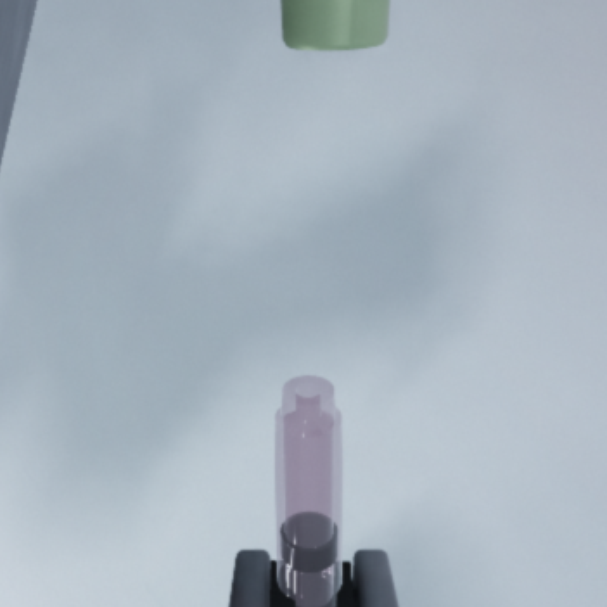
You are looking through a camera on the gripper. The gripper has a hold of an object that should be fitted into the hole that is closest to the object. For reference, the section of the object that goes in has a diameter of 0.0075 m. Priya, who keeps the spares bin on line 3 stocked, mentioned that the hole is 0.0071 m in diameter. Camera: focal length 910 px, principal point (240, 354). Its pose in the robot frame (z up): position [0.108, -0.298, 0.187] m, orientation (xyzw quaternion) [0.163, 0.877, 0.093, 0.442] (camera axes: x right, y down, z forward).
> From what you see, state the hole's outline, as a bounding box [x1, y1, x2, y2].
[290, 38, 380, 50]
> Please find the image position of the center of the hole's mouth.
(335, 43)
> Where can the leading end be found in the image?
(308, 389)
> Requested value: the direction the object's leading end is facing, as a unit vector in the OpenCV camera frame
[-0.05, -0.84, -0.53]
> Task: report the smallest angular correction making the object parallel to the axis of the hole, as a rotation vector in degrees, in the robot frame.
[4, -2, 5]
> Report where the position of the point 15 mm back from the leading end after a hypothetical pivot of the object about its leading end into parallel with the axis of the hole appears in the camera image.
(309, 509)
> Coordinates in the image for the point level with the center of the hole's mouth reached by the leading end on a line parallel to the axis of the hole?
(303, 34)
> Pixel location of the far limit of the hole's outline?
(334, 38)
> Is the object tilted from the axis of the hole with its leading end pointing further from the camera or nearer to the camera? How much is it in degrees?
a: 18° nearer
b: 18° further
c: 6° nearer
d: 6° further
c
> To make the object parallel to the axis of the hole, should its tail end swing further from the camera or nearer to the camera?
nearer
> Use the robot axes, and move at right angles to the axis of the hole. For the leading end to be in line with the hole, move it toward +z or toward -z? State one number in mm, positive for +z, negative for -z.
3.0
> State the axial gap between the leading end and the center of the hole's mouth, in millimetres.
34.9
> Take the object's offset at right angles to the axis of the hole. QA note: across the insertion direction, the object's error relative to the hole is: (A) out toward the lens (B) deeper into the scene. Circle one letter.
B
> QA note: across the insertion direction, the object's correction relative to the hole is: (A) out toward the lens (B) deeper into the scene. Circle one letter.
A
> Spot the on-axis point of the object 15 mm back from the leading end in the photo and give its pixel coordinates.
(309, 500)
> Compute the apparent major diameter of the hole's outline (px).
90
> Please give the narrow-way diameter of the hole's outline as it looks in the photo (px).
12
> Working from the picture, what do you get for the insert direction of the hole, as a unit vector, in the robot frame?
[-0.51, -0.86, 0.01]
